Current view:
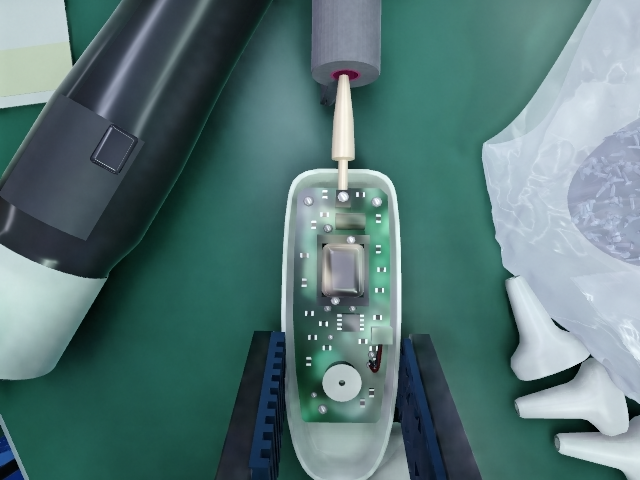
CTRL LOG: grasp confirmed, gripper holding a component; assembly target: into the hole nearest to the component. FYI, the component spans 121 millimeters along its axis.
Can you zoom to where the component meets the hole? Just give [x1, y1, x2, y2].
[270, 60, 390, 180]
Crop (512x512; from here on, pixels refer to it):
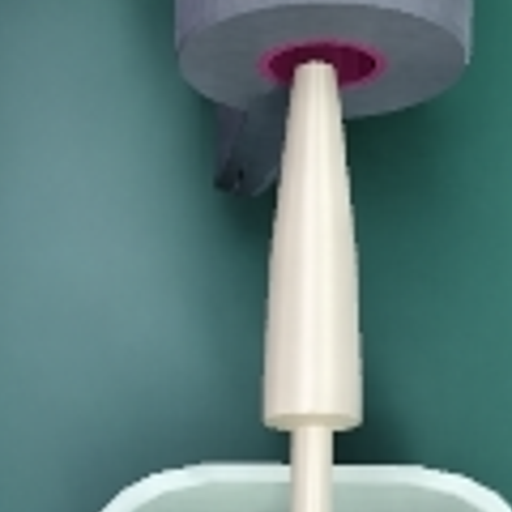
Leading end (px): [315, 70]
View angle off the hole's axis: 68°
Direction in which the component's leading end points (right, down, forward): [0.01, -1.00, 0.02]
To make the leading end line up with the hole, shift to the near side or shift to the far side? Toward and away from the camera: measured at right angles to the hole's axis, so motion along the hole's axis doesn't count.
Far side
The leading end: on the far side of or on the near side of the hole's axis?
Near side
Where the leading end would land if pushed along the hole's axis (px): [315, 52]
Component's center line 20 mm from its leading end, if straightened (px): [310, 358]
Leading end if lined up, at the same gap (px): [322, 83]
